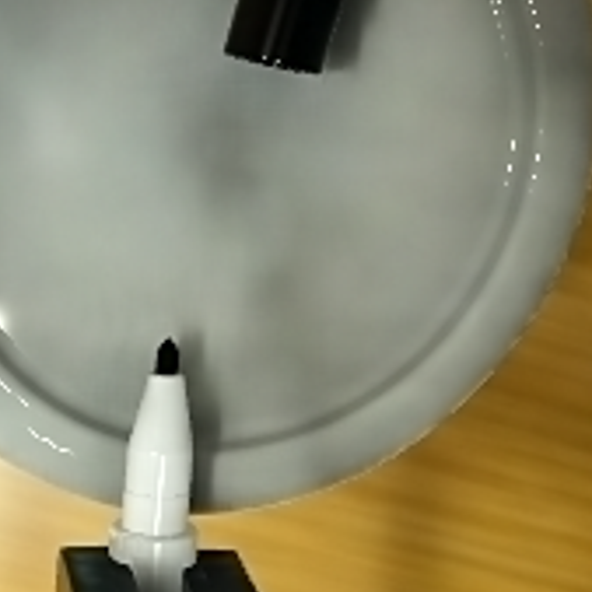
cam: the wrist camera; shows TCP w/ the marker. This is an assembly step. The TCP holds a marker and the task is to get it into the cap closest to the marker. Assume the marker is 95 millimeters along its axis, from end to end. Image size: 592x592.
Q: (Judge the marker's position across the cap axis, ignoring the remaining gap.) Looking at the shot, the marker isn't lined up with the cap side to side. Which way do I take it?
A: Right
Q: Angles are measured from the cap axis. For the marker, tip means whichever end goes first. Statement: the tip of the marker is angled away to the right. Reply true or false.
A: false
